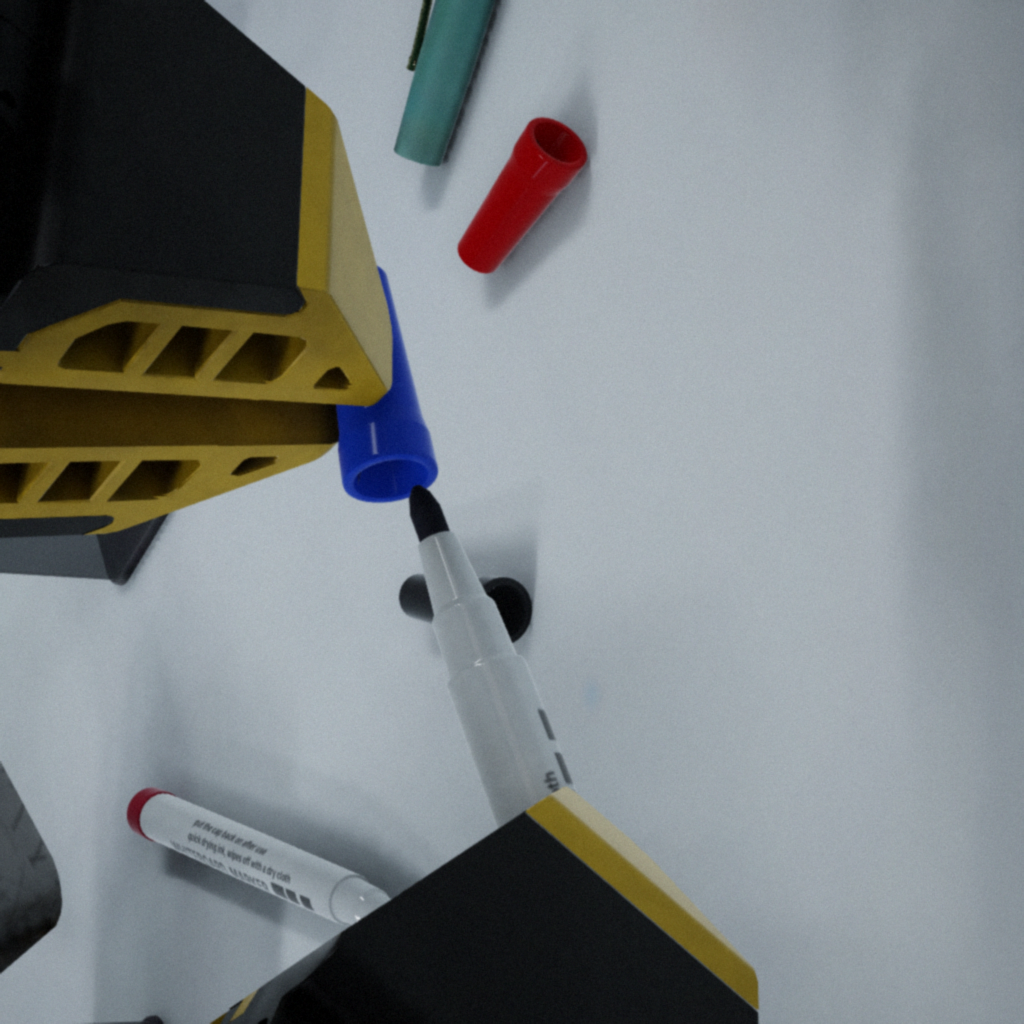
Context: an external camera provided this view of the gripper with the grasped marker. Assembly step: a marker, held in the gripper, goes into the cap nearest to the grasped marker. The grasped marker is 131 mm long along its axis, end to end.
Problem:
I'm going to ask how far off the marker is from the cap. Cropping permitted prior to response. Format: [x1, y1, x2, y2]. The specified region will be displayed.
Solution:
[300, 410, 550, 660]
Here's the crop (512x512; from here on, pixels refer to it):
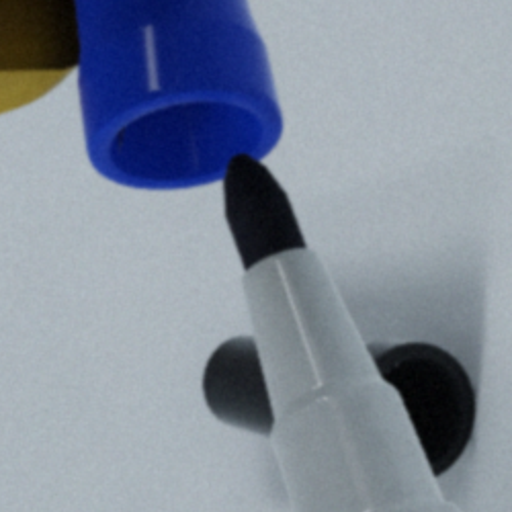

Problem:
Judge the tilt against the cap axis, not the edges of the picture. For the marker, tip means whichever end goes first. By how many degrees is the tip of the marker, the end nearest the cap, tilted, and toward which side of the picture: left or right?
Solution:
9° to the left

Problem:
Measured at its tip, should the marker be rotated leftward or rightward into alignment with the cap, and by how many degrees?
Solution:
Rightward, 9°

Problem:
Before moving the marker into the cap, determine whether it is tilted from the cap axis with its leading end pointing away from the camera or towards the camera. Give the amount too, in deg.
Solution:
towards, 7°

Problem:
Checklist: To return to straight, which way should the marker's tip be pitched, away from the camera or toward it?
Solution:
The tip should be pitched 7° away from the camera.

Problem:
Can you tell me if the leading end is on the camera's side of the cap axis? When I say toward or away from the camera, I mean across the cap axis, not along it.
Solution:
yes

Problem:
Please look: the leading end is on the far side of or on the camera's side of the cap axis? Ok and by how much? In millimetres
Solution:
camera's side, 1.8 mm

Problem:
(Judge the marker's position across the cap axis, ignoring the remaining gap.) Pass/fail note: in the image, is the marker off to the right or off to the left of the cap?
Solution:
Off to the right

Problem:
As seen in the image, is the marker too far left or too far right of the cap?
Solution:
Too far right

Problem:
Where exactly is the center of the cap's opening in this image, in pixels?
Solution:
(186, 142)

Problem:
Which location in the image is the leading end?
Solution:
(237, 156)

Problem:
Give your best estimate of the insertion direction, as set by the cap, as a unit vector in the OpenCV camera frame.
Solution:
[-0.18, -0.87, 0.46]

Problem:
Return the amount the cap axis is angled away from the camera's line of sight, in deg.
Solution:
61°

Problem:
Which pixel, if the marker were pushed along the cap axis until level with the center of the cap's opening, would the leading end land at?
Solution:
(231, 121)

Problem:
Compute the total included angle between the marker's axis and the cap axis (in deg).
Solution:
12°
